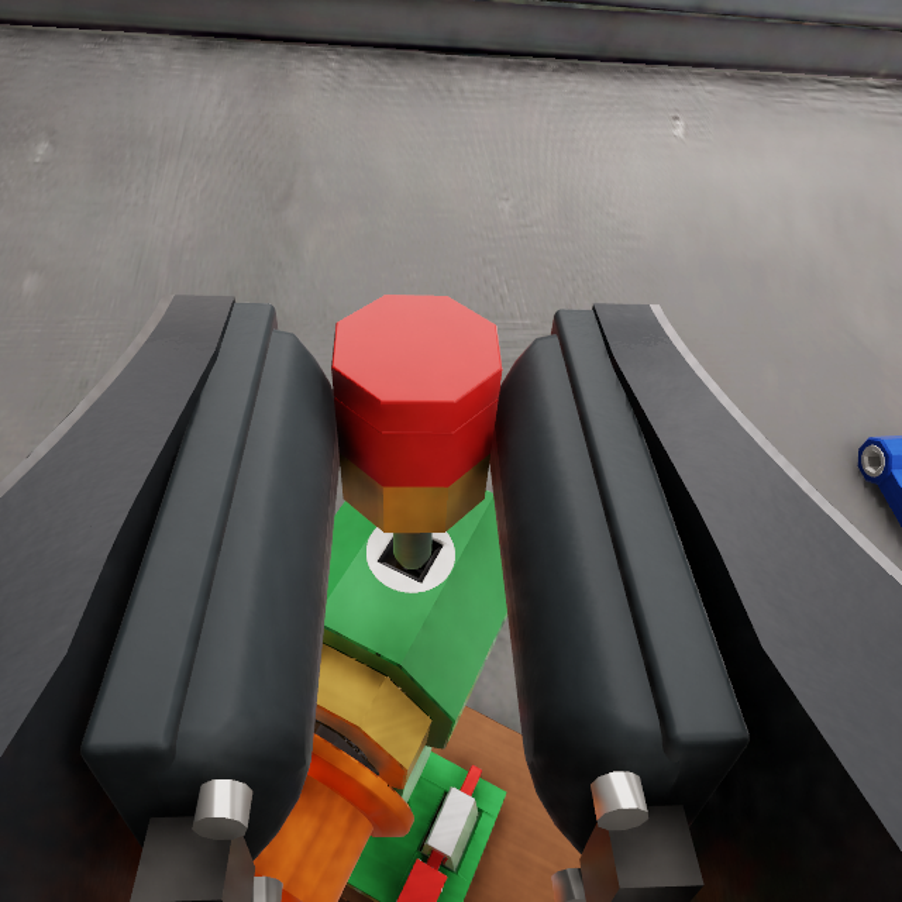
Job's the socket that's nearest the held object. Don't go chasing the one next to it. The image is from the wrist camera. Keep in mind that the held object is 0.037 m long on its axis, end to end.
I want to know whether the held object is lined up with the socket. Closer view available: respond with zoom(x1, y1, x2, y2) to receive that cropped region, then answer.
zoom(250, 370, 560, 680)
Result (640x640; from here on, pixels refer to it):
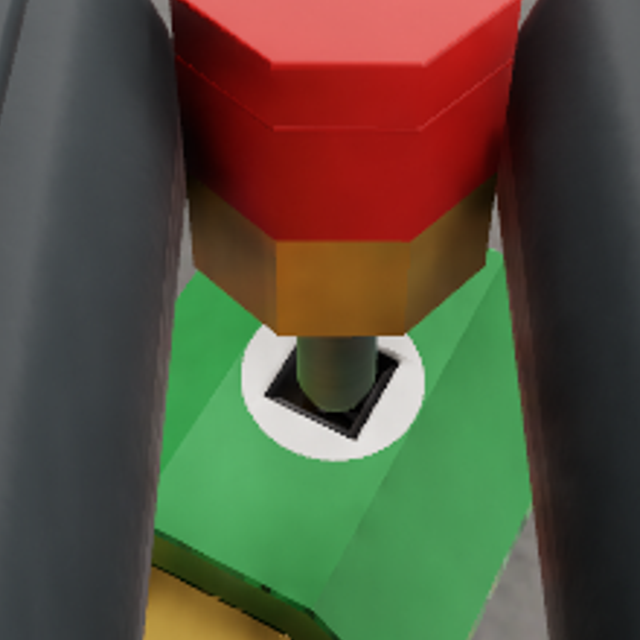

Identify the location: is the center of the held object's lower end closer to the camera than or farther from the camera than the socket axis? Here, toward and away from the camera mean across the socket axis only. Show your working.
Bottom at (335, 390), socket at (333, 376)
Gap along the axis ≈ 7.7 mm
Pushed straight in, it lands at (328, 446)
Its miss has a component of 69.8 px closer to the camera
Scale that way ≈ 12.76 px/mm
Offset = 69.8 / 12.76 = 5.5 mm
Final answer: closer

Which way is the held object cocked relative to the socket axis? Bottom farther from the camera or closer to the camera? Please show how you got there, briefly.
Bottom at (335, 390)
30 mm back along its center line: (343, 53)
If it were straight, that would be at (378, 85)
The difference has a component of 29.2 px farther from the camera
At about 15.12 px/mm, that's 29.2 / 15.12 = 1.9 mm
Its top leans asin(1.9 / 30) = 4° that way, so its bottom points closer to the camera
Final answer: closer

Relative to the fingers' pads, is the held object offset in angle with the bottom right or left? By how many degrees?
0°

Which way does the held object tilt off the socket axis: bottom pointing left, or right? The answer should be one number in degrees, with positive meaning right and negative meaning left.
+4

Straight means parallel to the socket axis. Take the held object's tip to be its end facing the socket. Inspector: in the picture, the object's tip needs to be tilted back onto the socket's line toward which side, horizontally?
Left

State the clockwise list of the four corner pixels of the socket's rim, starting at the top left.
(314, 321), (396, 361), (353, 434), (269, 392)

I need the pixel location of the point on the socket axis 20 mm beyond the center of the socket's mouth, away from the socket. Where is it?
(356, 209)

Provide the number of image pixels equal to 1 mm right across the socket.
14.1

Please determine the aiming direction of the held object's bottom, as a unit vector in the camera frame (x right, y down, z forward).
[-0.05, 0.67, 0.74]
